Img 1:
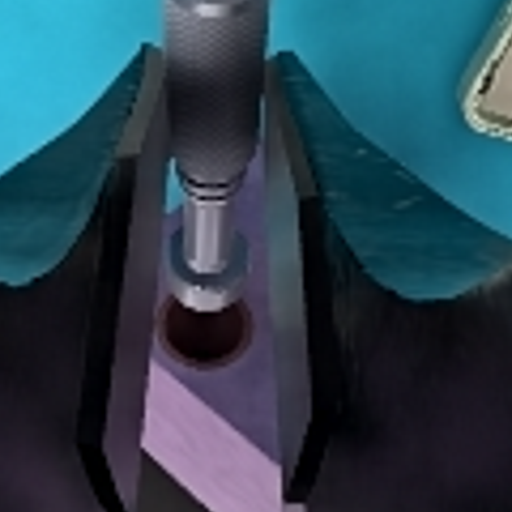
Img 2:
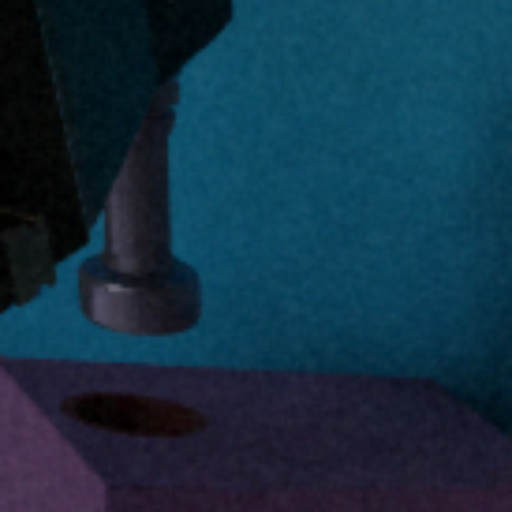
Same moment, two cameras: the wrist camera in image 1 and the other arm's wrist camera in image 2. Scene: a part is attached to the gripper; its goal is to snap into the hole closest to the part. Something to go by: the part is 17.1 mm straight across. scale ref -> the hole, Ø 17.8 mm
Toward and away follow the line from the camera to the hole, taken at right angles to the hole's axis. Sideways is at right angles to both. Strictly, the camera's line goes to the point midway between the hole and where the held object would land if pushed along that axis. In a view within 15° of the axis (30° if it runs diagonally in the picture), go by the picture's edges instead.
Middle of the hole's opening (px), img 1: [204, 324]
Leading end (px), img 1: [207, 274]
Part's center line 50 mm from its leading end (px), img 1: [212, 120]
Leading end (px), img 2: [141, 316]
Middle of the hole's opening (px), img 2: [135, 414]
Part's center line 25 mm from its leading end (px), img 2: [135, 170]
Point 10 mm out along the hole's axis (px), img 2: [139, 358]
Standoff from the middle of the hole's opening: 17.4 mm
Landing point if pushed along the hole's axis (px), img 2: [134, 415]
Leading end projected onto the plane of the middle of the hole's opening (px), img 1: [204, 325]

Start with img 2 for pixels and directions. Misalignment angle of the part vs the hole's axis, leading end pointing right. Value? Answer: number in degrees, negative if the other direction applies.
+5.3

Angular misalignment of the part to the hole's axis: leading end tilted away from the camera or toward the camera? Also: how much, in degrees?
Away, 7.0°

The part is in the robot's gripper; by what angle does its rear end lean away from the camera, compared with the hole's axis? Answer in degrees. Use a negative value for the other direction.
-7.0

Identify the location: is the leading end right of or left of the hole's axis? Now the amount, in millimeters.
Left, 0.1 mm

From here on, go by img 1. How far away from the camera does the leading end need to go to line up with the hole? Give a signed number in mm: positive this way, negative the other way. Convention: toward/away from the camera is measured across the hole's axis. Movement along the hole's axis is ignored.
+0.3
